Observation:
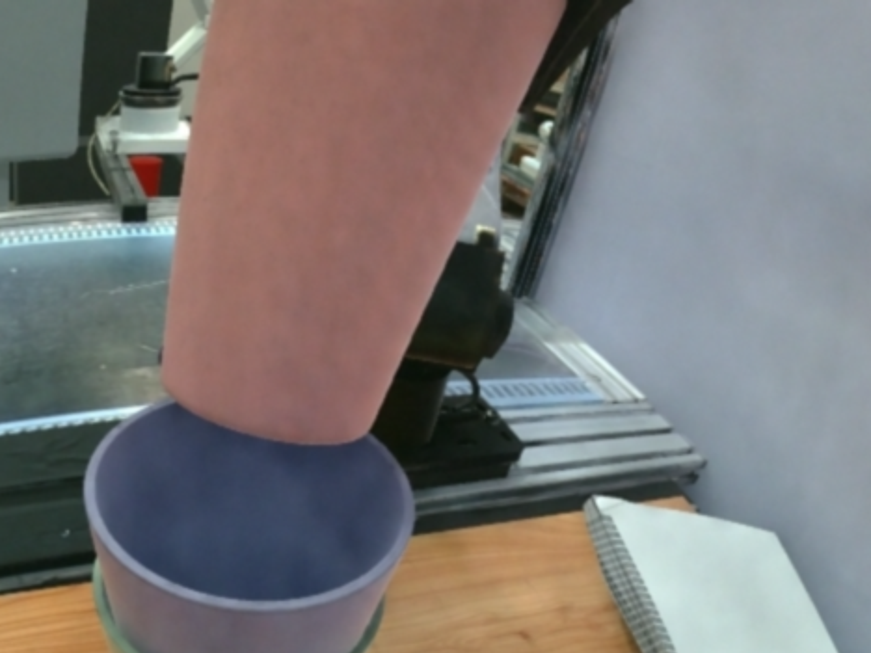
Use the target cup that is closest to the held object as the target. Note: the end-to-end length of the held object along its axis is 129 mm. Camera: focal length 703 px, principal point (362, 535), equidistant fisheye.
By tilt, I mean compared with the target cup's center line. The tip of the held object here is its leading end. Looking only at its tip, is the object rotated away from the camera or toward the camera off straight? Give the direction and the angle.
Toward the camera, 14°

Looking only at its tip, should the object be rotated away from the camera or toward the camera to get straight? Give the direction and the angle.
Away from the camera, 14°

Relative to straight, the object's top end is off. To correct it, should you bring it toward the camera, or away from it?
toward

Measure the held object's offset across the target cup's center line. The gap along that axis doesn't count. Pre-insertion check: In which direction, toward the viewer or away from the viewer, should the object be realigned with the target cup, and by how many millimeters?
Toward the viewer, 25.1 mm

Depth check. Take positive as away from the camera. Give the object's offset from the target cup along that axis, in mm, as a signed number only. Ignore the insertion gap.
+25.1

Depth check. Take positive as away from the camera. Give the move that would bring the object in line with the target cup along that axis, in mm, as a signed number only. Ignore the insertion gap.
-25.1

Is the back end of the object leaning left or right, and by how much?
Right, 7°

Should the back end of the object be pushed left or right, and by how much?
Left, 7°

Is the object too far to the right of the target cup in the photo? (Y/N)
Y
